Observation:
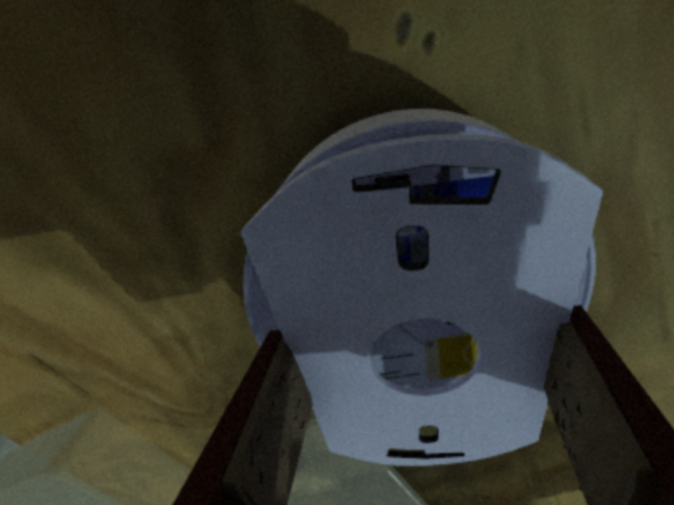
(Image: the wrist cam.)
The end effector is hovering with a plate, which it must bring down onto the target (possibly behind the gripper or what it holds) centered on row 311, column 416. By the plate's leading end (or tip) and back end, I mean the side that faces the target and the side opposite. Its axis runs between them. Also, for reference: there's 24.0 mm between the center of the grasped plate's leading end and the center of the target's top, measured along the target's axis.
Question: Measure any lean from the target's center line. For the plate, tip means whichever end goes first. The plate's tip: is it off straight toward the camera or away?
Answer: Toward, by 4.8°.
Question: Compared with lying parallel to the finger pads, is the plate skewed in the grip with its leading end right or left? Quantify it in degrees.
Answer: Unclear from this view: probably between 23.0° left and 14.0° right. I'd look again from closer, or from another side.
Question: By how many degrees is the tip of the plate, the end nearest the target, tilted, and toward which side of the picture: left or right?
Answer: 4.4° to the right
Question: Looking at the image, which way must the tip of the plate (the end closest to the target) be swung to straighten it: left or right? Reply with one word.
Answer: left
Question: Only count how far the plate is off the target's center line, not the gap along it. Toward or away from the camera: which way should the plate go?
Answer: Away from the camera
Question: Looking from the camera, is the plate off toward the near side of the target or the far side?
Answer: Near side
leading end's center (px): (421, 355)
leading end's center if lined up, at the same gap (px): (425, 367)
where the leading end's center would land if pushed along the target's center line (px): (413, 300)
